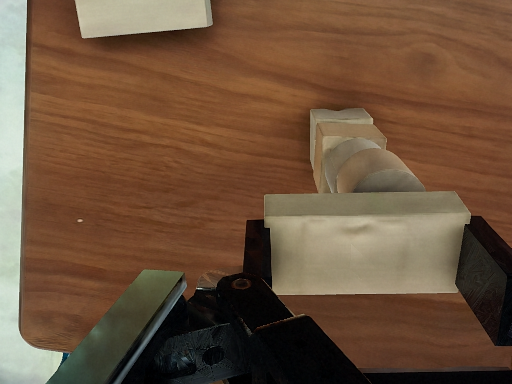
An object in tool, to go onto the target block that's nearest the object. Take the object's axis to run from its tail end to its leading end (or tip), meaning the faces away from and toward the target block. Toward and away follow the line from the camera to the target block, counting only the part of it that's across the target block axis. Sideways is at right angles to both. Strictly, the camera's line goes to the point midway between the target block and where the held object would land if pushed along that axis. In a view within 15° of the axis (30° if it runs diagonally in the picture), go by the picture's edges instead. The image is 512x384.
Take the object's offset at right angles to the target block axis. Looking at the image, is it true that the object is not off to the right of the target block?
Yes
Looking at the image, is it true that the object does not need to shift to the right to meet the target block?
No
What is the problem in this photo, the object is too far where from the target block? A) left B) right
A
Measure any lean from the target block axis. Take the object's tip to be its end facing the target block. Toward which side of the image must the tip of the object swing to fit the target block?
Left
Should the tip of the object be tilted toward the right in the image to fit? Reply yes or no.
no
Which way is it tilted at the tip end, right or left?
right
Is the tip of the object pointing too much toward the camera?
Yes
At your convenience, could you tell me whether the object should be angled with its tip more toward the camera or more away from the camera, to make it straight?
Away
